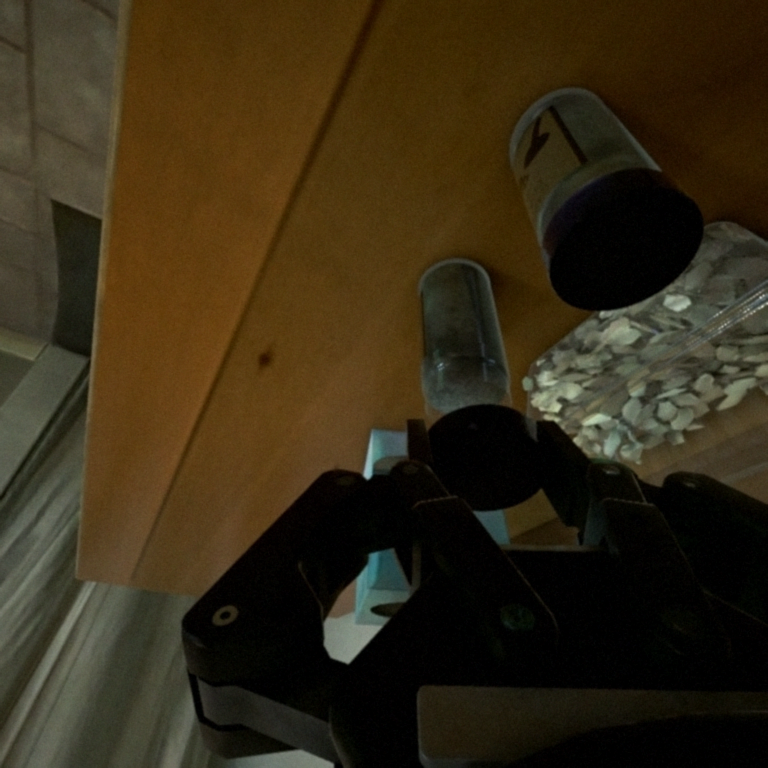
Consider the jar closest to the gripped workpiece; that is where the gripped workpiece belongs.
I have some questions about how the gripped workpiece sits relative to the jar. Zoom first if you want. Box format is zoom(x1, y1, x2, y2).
zoom(330, 230, 620, 520)
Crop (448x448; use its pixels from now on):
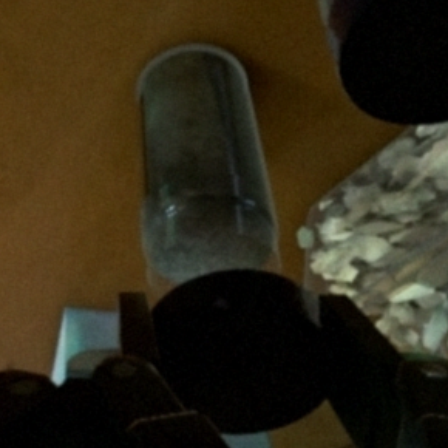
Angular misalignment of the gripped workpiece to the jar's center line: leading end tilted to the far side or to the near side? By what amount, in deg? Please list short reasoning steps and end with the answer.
If it were straight, the gripped workpiece would be seen about 59° from end-on
It's seen about 46° from end-on
Its rear end leans 59 - 46 = 13° to the near side, so its leading end points to the far side
Answer: far side, 13°
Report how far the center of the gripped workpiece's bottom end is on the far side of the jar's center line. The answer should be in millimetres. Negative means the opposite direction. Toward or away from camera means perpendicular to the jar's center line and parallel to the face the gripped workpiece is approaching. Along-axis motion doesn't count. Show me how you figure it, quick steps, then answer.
Leading end at (233, 337), jar at (210, 253)
Gap along the axis ≈ 41.0 mm
Pushed straight on, it lands at (216, 213)
Its miss has a component of 38.7 px to the near side
Scale that way ≈ 2.16 px/mm
Offset = 38.7 / 2.16 = 17.9 mm
Answer: -17.9
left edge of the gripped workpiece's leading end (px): (144, 345)
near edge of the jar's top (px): (205, 213)
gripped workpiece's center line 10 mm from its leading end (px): (238, 367)
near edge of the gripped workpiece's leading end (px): (225, 268)
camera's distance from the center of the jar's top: 21.0 cm
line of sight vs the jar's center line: 52°
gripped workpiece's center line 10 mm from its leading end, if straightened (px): (239, 373)
